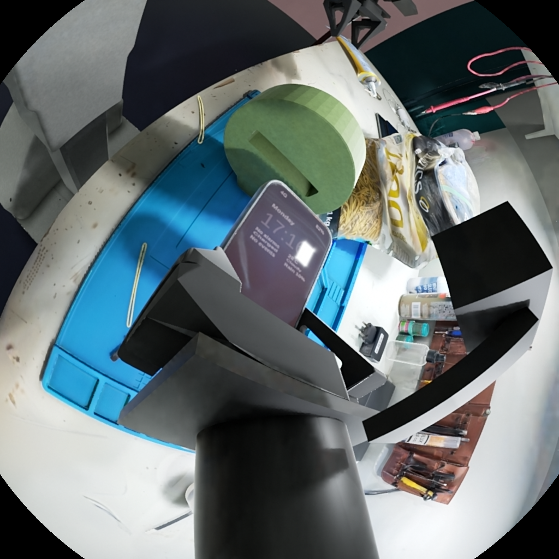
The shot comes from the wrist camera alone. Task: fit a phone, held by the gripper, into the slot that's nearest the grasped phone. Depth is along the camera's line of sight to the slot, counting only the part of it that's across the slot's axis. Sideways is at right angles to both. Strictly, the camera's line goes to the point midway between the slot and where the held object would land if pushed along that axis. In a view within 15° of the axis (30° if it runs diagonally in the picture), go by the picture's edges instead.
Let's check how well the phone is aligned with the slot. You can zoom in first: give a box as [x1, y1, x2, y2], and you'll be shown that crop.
[170, 130, 420, 380]
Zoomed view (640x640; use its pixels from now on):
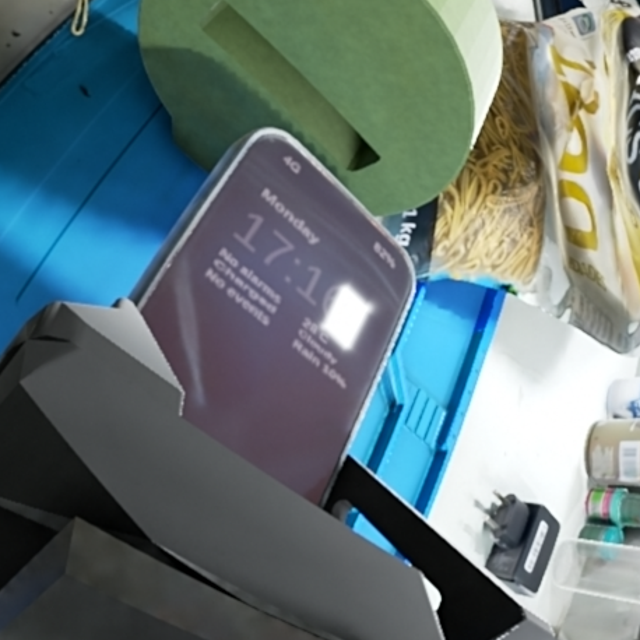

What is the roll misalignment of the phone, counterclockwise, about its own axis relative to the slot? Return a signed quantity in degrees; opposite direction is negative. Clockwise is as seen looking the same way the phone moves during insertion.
0.5

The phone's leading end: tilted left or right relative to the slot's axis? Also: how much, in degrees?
left, 1.1 degrees
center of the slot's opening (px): [291, 89]
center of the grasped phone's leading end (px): [341, 198]
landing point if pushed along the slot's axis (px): [377, 136]

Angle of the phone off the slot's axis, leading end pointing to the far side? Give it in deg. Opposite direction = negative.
1.0
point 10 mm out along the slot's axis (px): [278, 106]
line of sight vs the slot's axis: 45.7 degrees
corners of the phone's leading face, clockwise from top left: [260, 139], [284, 124], [414, 255], [388, 263]
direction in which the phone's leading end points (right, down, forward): [0.42, -0.84, 0.35]
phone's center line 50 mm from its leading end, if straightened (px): [270, 322]
